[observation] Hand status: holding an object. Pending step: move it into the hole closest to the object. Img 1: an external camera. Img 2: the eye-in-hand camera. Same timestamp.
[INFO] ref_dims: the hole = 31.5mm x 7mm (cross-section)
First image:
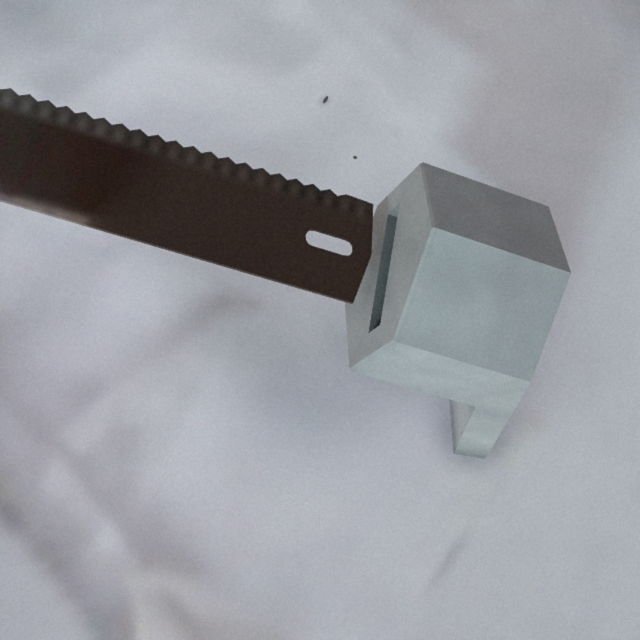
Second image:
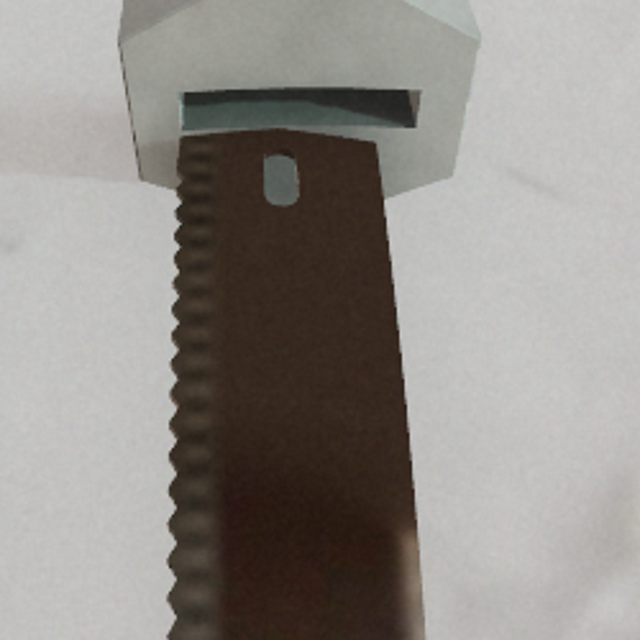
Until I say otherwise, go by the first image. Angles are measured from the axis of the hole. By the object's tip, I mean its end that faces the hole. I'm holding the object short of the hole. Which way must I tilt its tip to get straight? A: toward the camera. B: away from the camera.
B
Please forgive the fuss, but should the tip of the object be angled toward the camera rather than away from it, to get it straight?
No
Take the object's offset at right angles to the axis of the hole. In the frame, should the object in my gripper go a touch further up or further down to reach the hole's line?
down
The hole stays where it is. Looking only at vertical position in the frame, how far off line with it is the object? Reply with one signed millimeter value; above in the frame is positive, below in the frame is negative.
+1.7 mm
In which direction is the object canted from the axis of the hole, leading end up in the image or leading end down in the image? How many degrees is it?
up, 1°
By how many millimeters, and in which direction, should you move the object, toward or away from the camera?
3.3 mm toward the camera
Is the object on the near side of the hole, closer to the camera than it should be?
No
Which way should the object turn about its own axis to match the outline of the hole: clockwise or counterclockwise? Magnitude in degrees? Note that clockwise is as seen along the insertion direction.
counterclockwise, 4°
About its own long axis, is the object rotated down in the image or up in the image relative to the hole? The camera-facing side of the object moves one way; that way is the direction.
down
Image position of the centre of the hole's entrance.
(384,267)
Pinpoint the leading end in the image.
(370,255)
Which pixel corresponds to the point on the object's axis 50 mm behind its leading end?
(166,193)
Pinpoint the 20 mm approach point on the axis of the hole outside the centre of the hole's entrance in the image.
(305,242)
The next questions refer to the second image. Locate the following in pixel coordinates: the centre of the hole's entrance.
(299,107)
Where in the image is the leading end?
(278,131)
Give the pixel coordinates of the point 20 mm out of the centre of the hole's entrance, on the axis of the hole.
(307,194)
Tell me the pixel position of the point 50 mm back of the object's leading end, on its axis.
(290,417)
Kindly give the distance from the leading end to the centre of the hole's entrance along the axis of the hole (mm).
3.1 mm
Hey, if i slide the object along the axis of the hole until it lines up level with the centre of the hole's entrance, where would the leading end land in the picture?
(277,119)
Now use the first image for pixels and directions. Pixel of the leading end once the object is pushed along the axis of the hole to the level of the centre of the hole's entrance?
(382,259)
